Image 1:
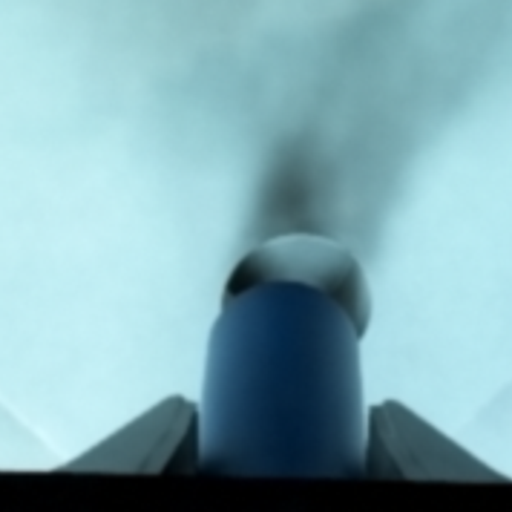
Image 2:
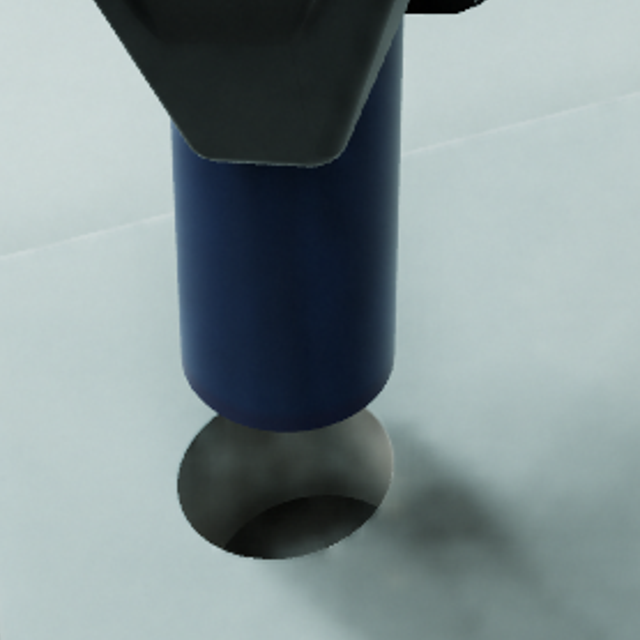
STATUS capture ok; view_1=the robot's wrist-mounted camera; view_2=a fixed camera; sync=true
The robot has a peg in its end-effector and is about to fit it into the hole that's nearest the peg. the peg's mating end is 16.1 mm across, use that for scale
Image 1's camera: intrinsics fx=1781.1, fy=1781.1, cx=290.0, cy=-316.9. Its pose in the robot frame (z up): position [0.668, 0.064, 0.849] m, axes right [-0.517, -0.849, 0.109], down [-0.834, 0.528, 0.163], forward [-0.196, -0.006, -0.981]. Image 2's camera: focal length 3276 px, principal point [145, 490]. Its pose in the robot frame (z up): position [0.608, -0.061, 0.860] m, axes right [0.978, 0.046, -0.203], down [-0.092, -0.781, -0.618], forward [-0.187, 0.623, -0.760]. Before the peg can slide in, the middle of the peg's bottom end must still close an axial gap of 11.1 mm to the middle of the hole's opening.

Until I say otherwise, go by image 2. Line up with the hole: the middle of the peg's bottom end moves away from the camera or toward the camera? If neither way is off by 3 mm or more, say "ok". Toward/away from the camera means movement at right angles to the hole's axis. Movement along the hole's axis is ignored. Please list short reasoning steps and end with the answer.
Image 2: leading end at [287, 356], hole at [284, 471]
Image 1: leading end at [283, 354], hole at [297, 306]
Let g be the gap along the axis, d the offset away from image 2's camera, and s the offset to the right in image 2
s ≈ 2.5 mm
In image 2 it looks 8.3 mm out along the axis: 0.65 g + 0.76 d - 0.01 s = 8.3
In image 1 it looks -2.5 mm across the axis (right is positive): -0.85 d - 0.53 s = -2.5
Solving: g = 11.2 mm, d = 1.4 mm
Final answer: ok

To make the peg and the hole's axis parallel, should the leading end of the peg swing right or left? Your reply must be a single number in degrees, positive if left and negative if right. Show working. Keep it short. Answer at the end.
Leading end at [287, 356]
10 mm back along its center line: [286, 263]
If it were straight, that would be at [264, 267]
The difference has a component of 22.8 px right
At about 13.76 px/mm, that's 22.8 / 13.76 = 1.7 mm
Its tail end leans asin(1.7 / 10) = 10° that way, so its leading end points left
Final answer: -10

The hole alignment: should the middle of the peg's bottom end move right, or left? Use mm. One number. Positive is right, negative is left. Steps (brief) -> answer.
Leading end at [287, 356], hole at [284, 471]
Gap along the axis ≈ 11.1 mm
Pushed straight in, it lands at [312, 449]
Its miss has a component of 32.2 px right
Scale that way ≈ 12.91 px/mm
Offset = 32.2 / 12.91 = 2.5 mm
Final answer: -2.5

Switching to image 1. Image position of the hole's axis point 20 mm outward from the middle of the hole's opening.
[319, 407]

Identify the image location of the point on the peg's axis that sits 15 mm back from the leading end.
[282, 418]

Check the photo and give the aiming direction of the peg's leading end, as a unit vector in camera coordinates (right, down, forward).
[0.00, -0.04, 1.00]

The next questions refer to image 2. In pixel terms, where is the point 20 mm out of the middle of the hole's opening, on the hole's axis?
[237, 300]

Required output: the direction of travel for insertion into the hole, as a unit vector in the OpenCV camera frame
[0.20, 0.62, 0.76]

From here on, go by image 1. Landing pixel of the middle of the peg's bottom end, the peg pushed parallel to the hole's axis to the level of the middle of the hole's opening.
[272, 300]

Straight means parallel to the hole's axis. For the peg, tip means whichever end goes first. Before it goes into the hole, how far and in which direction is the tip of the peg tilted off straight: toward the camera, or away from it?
8° away from the camera

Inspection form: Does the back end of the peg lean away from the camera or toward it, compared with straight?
The back end leans 8° toward the camera.
